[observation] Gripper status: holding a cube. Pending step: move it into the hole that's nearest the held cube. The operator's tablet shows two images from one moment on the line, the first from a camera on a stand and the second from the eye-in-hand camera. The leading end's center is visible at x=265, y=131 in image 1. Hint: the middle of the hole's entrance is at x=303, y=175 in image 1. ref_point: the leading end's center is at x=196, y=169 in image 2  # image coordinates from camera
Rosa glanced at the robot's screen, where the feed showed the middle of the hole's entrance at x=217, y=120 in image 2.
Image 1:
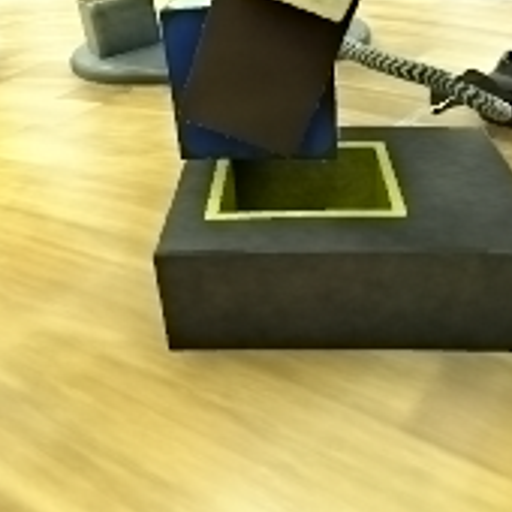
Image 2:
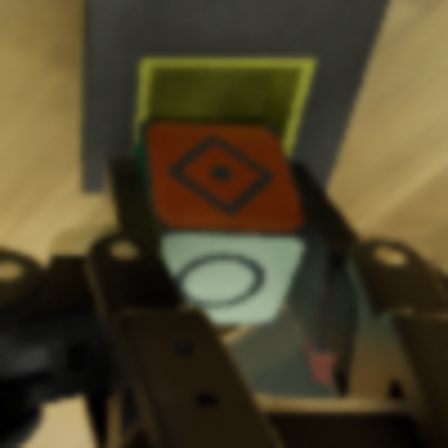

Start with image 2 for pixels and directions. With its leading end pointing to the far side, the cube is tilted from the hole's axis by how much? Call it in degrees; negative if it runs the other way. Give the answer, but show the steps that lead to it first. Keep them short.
Leading end at x=196, y=169
20 mm back along its center line: x=211, y=243
If it were straight, that would be at x=209, y=244
The difference has a component of 1.0 px to the near side
At about 3.02 px/mm, that's 1.0 / 3.02 = 0.3 mm
Its rear end leans asin(0.3 / 20) = 1° that way, so its leading end points to the far side
Answer: 1

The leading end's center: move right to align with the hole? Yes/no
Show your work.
Leading end at x=196, y=169, hole at x=217, y=120
Gap along the axis ≈ 8.0 mm
Pushed straight in, it lands at x=192, y=143
Its miss has a component of 28.7 px left
Scale that way ≈ 4.46 px/mm
Offset = 28.7 / 4.46 = 6.4 mm
Answer: Yes

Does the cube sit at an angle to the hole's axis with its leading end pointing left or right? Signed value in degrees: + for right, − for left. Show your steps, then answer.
Leading end at x=196, y=169
20 mm back along its center line: x=211, y=243
If it were straight, that would be at x=209, y=244
The difference has a component of 2.3 px right
At about 5.0 px/mm, that's 2.3 / 5.0 = 0.5 mm
Its rear end leans asin(0.5 / 20) = 1° that way, so its leading end points left
Answer: -1

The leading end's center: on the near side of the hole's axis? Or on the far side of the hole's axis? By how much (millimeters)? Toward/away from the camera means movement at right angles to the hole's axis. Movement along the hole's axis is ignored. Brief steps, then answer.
Image 2: leading end at x=196, y=169, hole at x=217, y=120
Image 1: leading end at x=265, y=131, hole at x=303, y=175
Let g be the gap along the axis, d the offset away from image 2's camera, and s the offset to the right in image 2
s ≈ -6.4 mm
In image 2 it looks 9.7 mm out along the axis: 0.71 g + 0.7 d + 0.02 s = 9.7
In image 1 it looks 9.3 mm out along the axis: 0.92 g - 0.1 d - 0.39 s = 9.3
Solving: g = 8.0 mm, d = 5.9 mm
Answer: 5.9 mm to the far side

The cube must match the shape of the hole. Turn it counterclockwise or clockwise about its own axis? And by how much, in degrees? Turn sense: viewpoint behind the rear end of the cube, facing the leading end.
4 deg counterclockwise

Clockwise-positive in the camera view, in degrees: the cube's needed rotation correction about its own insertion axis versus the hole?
-4°
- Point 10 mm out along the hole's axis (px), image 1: x=300, y=129
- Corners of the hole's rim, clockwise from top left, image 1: x=230, y=150, x=374, y=146, x=393, y=210, x=217, y=213
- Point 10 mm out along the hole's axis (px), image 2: x=224, y=153
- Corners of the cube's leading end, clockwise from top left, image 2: x=140, y=118, x=277, y=124, x=247, y=215, x=123, y=210
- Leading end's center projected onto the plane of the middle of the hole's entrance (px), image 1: x=268, y=167
